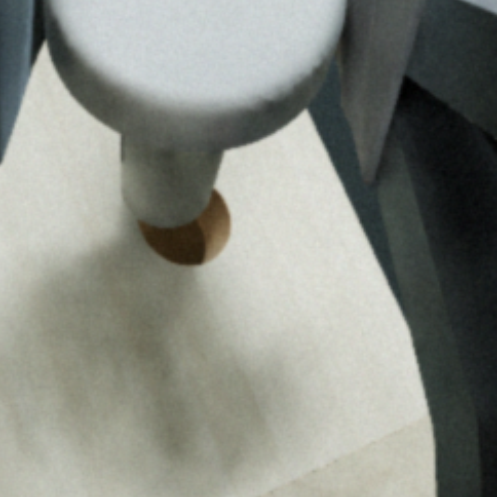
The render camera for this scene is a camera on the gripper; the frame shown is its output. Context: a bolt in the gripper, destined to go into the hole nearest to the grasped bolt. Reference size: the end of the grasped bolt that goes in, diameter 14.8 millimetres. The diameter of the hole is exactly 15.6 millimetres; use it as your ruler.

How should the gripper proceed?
Tilt the bolt's tail end 14° right, pivoting on its leading end. Move the bolt 4.0 mm right and 4.0 mm down in the image. Then push it straight in.
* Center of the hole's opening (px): (185, 218)
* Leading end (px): (166, 186)
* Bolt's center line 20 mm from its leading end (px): (175, 126)
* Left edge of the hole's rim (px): (137, 211)
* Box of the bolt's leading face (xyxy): [120, 146, 211, 228]
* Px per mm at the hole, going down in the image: 5.9
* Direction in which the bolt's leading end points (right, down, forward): [-0.12, 0.46, 0.88]
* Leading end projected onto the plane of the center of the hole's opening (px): (161, 191)
